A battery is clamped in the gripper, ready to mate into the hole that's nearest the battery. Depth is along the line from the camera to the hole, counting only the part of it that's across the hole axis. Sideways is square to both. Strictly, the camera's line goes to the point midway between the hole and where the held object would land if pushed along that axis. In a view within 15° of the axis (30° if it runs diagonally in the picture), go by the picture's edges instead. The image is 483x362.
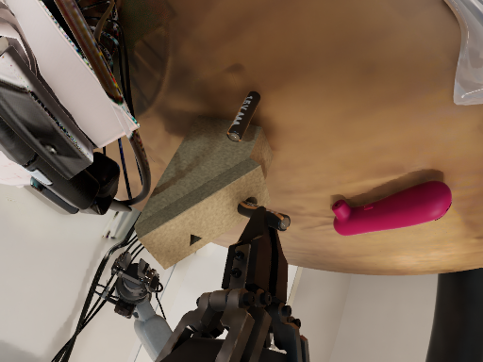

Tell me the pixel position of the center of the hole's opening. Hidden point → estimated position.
(249,204)
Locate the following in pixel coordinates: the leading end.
(242,207)
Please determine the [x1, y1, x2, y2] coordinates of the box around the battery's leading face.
[236, 200, 248, 214]
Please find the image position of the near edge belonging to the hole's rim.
(245,199)
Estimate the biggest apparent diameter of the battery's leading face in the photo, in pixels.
14 px
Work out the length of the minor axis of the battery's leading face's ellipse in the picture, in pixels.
11 px
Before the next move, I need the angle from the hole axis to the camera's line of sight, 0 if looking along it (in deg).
46 deg
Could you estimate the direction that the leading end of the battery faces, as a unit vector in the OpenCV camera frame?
[-0.58, -0.14, 0.80]
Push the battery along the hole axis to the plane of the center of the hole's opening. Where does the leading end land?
(240,205)
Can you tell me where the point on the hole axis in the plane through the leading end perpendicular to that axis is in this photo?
(252,206)
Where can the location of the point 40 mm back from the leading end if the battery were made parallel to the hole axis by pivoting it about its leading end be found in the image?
(274,239)
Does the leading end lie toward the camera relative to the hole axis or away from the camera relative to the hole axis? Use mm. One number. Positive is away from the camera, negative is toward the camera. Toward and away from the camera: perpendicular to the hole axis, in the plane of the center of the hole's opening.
-6.3
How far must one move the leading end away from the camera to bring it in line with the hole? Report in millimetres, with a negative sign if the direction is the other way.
6.3
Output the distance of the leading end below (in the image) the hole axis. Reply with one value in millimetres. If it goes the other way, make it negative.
5.6
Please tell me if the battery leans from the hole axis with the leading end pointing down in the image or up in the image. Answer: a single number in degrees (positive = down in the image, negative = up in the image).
15
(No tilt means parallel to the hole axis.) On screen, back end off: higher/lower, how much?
Higher, 15°
